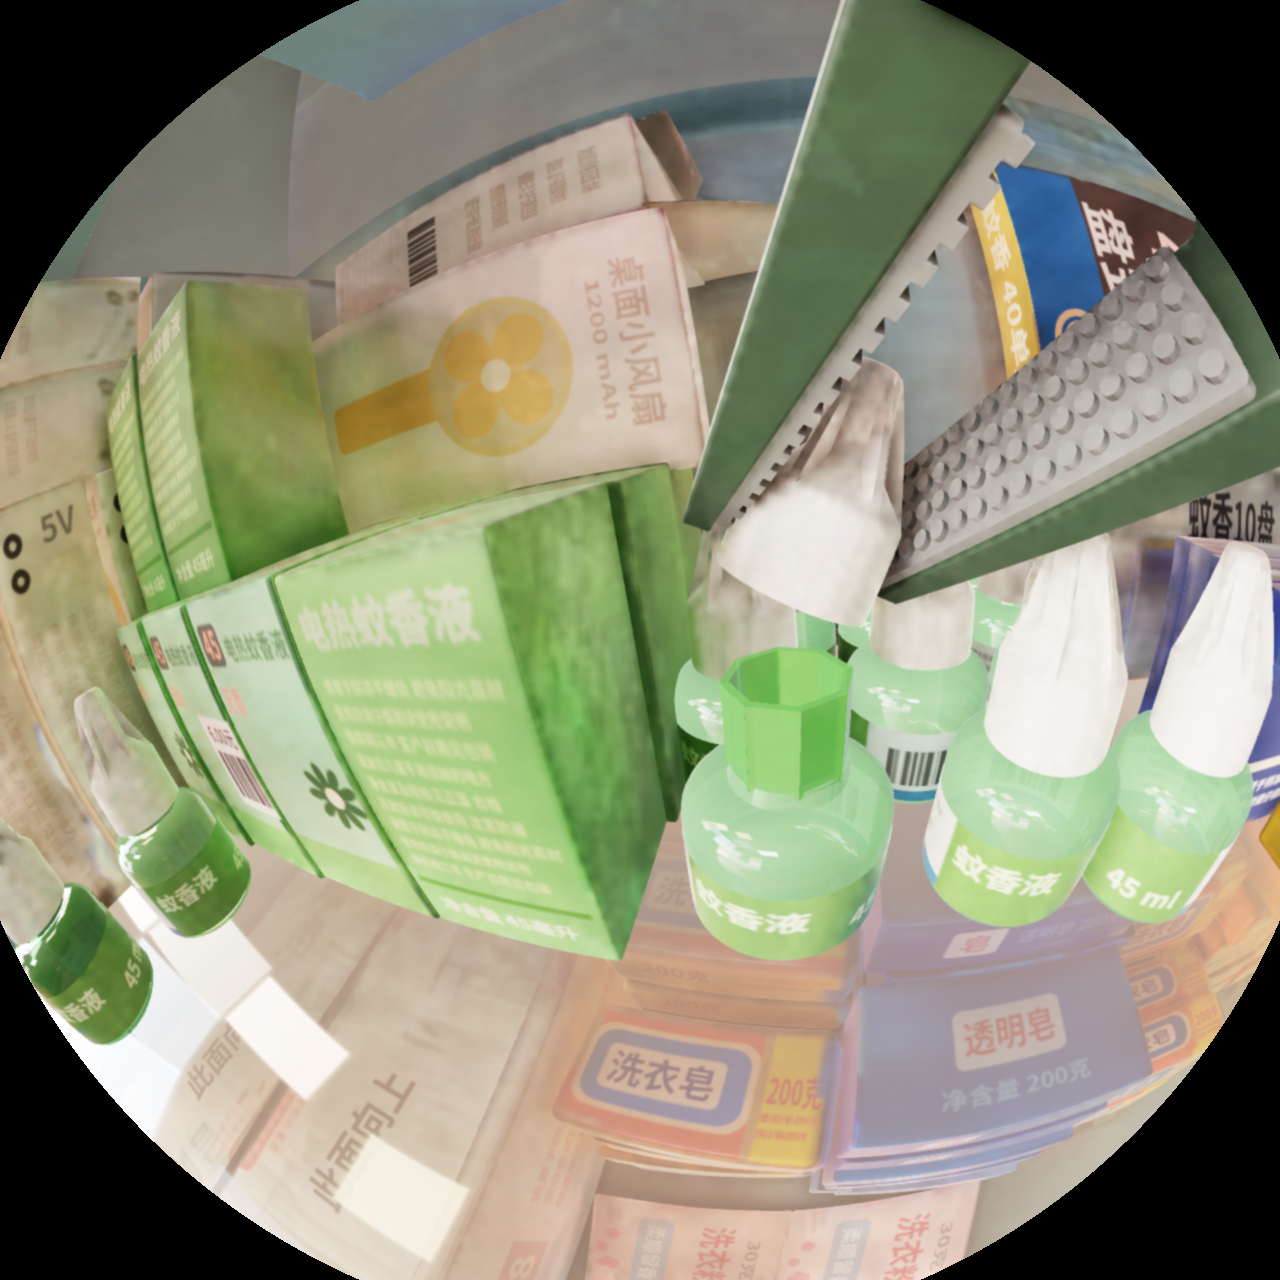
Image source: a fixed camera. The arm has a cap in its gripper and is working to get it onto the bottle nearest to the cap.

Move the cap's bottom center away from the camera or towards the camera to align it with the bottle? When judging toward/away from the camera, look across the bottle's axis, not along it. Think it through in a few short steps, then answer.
Bottom at (791, 587), bottle at (787, 675)
Gap along the axis ≈ 11.1 mm
Pushed straight on, it lands at (793, 648)
Its miss has a component of 26.3 px away from the camera
Scale that way ≈ 2.73 px/mm
Offset = 26.3 / 2.73 = 9.6 mm
Final answer: towards
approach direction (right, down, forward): [0.16, 0.91, 0.38]
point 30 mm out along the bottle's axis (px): (774, 479)
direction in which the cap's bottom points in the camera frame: [-0.30, 0.86, 0.41]
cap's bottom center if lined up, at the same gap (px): (785, 608)
